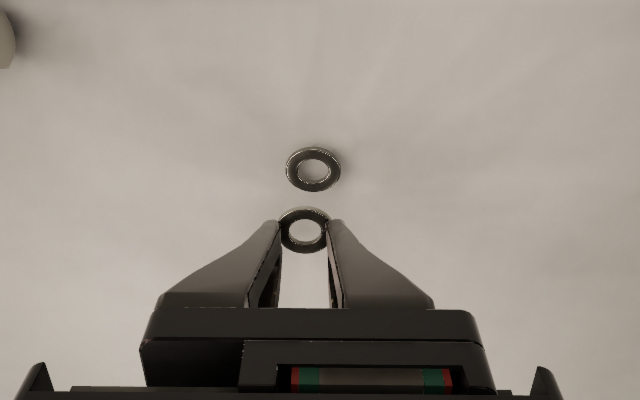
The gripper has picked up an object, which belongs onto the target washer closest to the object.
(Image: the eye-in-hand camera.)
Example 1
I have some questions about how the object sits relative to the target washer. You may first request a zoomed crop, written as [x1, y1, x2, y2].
[220, 110, 390, 280]
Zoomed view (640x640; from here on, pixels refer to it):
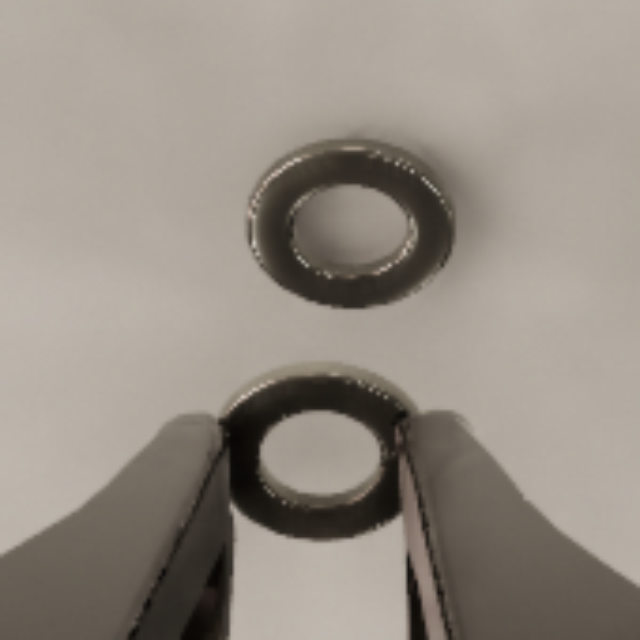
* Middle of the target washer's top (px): (350, 233)
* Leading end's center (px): (321, 447)
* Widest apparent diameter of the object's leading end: 219 px
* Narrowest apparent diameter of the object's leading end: 169 px
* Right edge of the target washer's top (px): (456, 237)
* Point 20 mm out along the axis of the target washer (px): (345, 380)
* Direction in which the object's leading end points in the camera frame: [0.00, -0.60, 0.80]
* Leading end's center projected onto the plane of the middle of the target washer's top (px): (327, 300)

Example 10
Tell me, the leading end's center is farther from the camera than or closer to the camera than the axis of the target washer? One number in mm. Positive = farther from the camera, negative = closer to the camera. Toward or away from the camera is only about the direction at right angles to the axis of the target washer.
8.5

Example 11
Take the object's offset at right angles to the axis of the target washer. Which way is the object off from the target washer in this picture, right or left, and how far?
Left, 1.9 mm

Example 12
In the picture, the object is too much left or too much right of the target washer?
Too much left

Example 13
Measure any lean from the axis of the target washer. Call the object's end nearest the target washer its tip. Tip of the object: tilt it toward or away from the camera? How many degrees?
Toward, 6°
